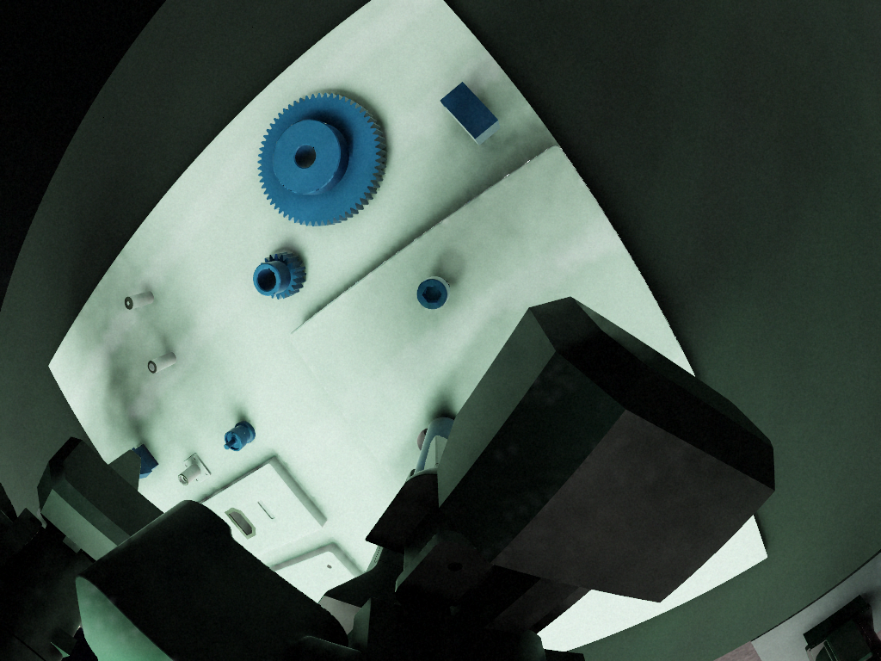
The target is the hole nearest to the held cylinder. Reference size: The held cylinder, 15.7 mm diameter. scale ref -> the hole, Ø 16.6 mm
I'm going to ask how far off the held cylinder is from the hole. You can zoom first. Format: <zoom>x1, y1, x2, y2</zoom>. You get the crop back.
<zoom>400, 390, 510, 500</zoom>
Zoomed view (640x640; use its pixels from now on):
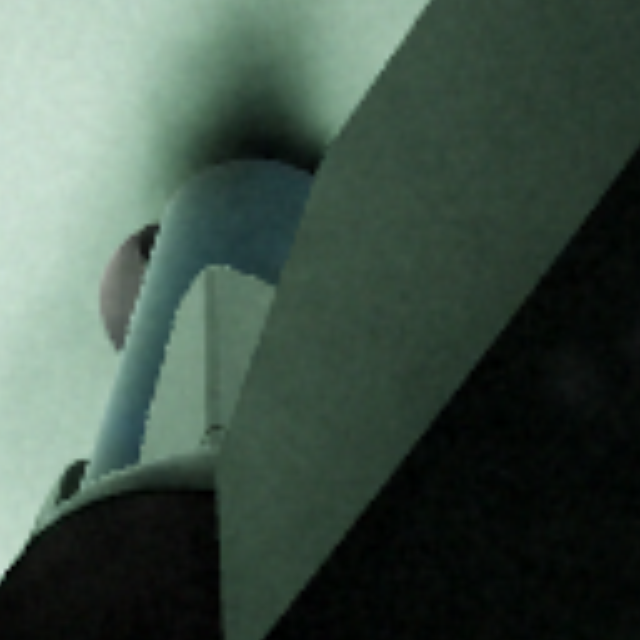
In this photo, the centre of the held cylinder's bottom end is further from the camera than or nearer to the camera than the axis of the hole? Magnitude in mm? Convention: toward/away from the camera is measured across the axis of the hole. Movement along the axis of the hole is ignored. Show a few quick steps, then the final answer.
Leading end at [259, 243], hole at [201, 309]
Gap along the axis ≈ 3.1 mm
Pushed straight in, it lands at [265, 226]
Its miss has a component of 100.8 px nearer to the camera
Scale that way ≈ 10.81 px/mm
Offset = 100.8 / 10.81 = 9.3 mm
So: nearer, 9.3 mm
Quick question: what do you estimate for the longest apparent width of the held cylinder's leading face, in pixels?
200 px
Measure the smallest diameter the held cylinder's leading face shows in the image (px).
171 px
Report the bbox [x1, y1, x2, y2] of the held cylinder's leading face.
[160, 155, 359, 328]
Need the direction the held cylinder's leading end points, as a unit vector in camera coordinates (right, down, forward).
[0.12, -0.29, 0.95]
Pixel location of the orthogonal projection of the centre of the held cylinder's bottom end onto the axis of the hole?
[194, 327]
